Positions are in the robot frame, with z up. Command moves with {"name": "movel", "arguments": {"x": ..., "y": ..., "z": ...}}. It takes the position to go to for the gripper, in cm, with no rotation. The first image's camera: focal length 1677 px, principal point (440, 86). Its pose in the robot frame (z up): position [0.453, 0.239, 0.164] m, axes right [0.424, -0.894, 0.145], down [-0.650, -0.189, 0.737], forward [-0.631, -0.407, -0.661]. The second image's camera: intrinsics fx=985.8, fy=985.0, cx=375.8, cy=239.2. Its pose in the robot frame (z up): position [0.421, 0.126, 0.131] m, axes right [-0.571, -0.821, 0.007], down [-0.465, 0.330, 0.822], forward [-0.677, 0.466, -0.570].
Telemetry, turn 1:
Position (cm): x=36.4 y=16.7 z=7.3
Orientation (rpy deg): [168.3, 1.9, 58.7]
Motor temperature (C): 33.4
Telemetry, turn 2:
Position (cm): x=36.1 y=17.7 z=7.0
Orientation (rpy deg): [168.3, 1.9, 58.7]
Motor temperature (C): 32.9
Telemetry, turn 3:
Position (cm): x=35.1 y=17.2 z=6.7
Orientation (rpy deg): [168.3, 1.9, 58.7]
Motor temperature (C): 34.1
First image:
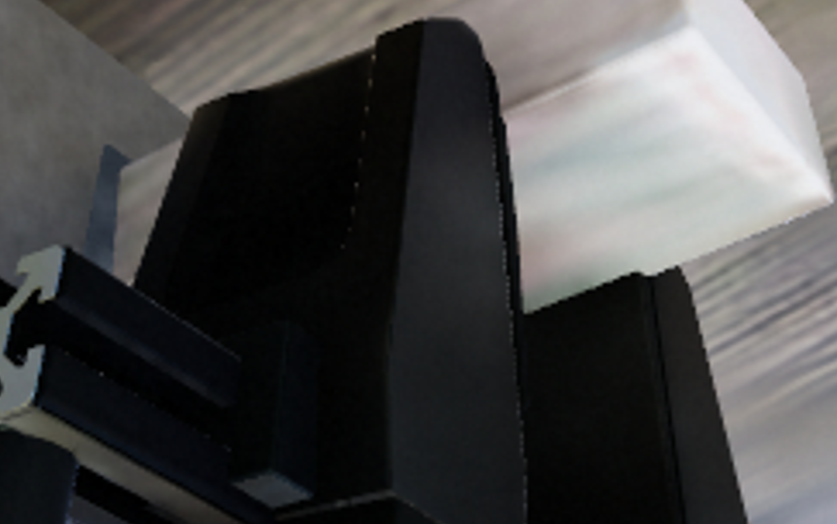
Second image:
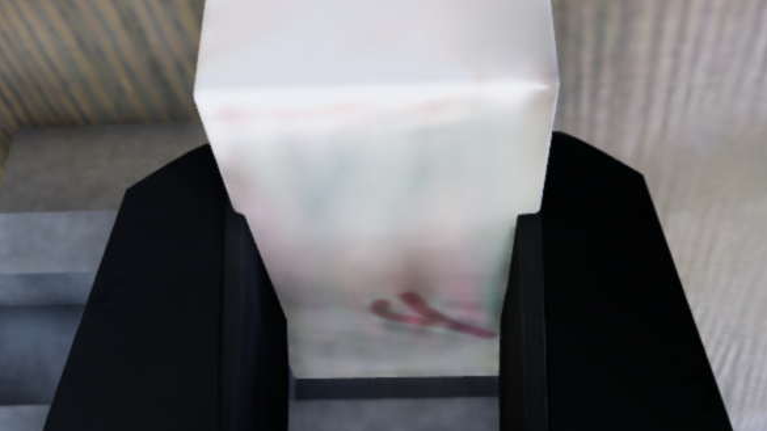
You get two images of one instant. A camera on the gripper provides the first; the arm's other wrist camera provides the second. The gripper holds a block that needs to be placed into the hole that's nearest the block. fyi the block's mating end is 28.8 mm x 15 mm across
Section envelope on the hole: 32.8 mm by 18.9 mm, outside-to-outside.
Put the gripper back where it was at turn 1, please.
{"name": "movel", "arguments": {"x": 36.4, "y": 16.7, "z": 7.3}}
